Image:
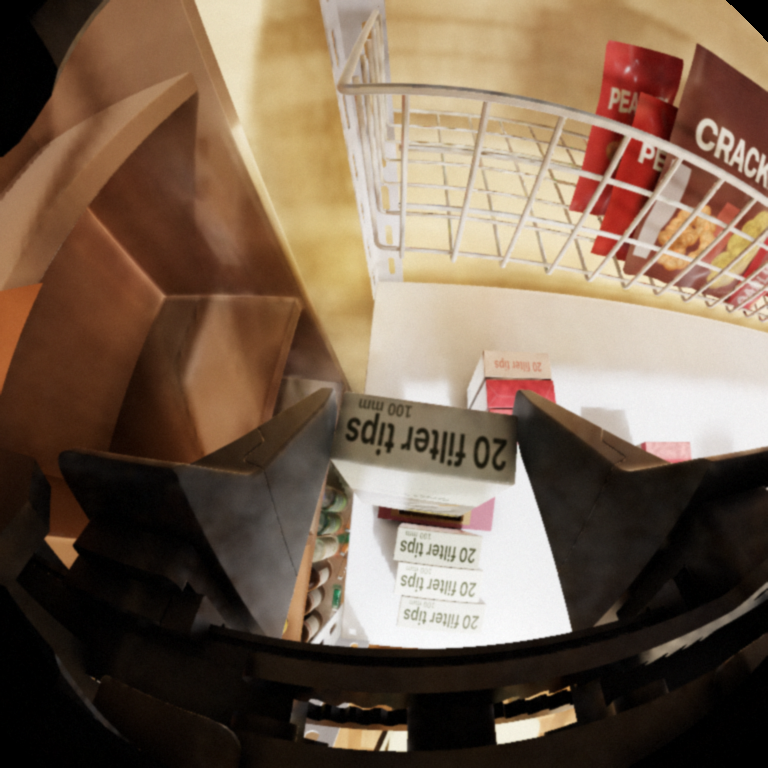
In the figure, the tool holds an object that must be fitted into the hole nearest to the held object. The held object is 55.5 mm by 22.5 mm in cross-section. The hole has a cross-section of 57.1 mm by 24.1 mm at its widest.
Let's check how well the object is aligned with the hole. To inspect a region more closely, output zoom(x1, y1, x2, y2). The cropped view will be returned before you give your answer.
zoom(320, 390, 530, 600)
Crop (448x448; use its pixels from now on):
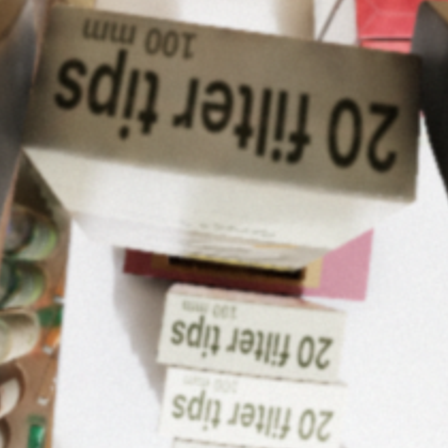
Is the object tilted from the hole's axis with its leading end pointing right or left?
left
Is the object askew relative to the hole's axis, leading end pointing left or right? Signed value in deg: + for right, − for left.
-2
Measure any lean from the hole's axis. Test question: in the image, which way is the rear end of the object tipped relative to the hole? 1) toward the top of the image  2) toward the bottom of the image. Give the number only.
1
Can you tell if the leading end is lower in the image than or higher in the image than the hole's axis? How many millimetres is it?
higher, 4.5 mm
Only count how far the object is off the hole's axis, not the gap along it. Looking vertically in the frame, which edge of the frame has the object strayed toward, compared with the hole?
The top edge
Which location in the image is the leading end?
[198, 217]
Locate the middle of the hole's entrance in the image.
[239, 244]
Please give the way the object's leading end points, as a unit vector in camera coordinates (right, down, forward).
[0.03, 0.45, 0.89]
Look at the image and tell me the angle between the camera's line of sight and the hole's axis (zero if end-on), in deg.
4°
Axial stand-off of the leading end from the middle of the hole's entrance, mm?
Unclear from nearly end-on: roughly 85 to 117 mm. A look from the side would help.
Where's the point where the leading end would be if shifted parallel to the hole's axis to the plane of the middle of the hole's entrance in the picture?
[196, 234]
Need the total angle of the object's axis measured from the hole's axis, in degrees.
6°
